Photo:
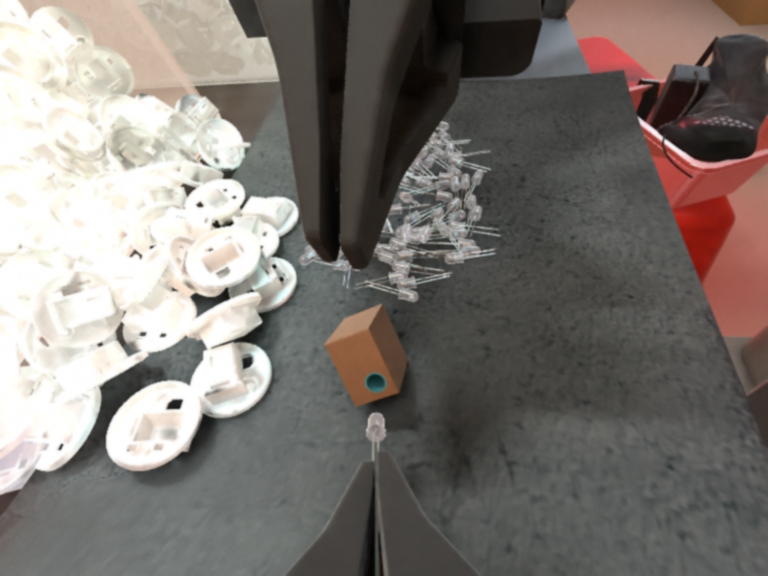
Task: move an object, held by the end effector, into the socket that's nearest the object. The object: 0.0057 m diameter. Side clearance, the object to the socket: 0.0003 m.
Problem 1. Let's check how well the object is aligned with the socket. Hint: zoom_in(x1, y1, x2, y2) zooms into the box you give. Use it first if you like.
zoom_in(300, 340, 450, 490)
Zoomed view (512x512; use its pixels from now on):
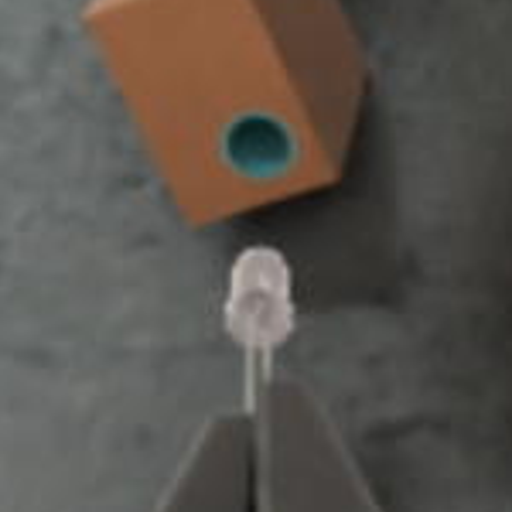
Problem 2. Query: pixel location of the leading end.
(261, 260)
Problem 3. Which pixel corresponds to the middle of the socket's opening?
(258, 145)
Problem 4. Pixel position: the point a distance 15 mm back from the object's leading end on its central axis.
(256, 370)
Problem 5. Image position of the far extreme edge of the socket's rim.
(249, 172)
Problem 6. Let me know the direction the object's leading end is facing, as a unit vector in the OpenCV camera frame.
[0.01, -0.28, 0.96]
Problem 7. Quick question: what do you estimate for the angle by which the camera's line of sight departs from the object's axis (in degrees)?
34
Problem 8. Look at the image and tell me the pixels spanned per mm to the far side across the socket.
8.9
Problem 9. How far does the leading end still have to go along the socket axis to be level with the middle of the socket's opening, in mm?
14.5 mm
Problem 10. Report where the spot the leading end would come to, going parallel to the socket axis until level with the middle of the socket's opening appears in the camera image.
(288, 179)
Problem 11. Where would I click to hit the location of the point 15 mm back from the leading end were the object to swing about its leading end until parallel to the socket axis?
(226, 366)
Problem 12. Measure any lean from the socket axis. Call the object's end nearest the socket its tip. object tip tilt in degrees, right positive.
-9
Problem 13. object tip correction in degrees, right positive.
9
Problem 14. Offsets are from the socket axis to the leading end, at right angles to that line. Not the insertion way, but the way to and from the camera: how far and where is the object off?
2.4 mm too far from the camera
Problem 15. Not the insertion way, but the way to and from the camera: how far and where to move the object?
2.4 mm closer to the camera
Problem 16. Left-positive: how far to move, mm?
3.9 mm
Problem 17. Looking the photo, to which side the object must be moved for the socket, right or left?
Left
